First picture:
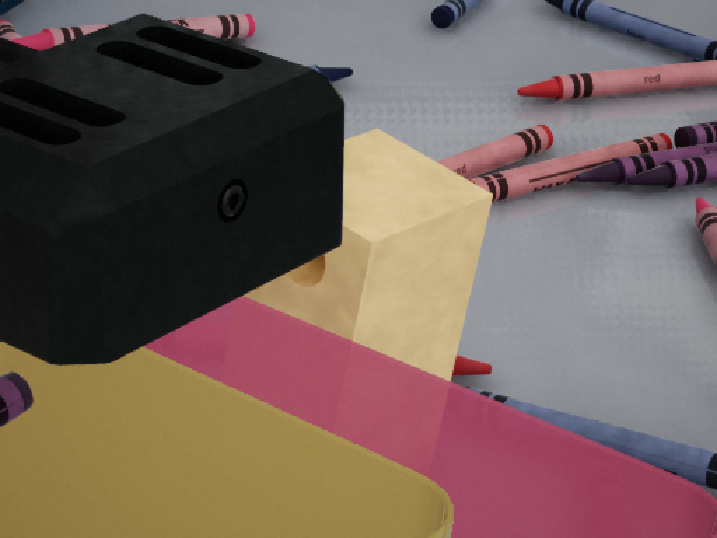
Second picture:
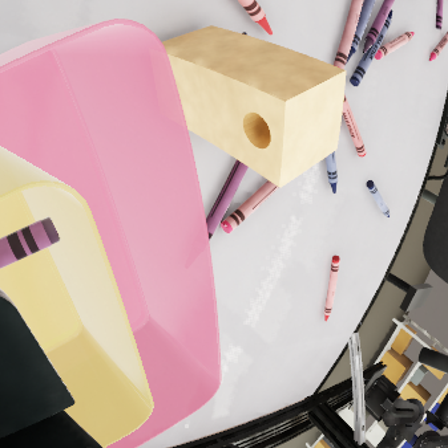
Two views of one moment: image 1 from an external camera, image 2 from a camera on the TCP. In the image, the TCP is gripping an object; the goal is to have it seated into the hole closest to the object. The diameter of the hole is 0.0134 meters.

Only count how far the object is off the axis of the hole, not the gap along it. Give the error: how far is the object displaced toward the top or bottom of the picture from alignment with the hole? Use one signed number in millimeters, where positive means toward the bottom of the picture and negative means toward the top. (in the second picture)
-2 mm
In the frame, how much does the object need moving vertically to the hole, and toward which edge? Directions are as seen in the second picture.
2 mm, toward the bottom edge
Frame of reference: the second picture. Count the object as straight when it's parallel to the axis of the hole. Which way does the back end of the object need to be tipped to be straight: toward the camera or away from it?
The back end needs to be tipped toward the camera.
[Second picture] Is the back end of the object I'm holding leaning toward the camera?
No.
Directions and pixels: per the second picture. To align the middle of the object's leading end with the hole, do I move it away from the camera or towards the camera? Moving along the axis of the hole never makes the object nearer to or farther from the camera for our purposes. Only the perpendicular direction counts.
Towards
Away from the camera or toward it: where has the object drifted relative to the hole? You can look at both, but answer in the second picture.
Away from it
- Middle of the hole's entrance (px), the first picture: (301, 256)
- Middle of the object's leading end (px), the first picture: (20, 389)
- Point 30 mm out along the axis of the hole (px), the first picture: (200, 296)
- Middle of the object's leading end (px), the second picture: (55, 228)
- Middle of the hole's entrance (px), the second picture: (256, 130)
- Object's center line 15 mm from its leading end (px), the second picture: (9, 249)
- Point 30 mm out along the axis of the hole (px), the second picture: (193, 164)
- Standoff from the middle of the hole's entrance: 78 mm
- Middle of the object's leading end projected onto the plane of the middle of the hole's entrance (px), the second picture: (248, 128)
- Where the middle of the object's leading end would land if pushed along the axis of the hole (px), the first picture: (301, 275)
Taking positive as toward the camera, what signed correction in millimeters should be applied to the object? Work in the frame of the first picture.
+2 mm
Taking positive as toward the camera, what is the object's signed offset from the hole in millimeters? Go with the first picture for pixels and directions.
-2 mm
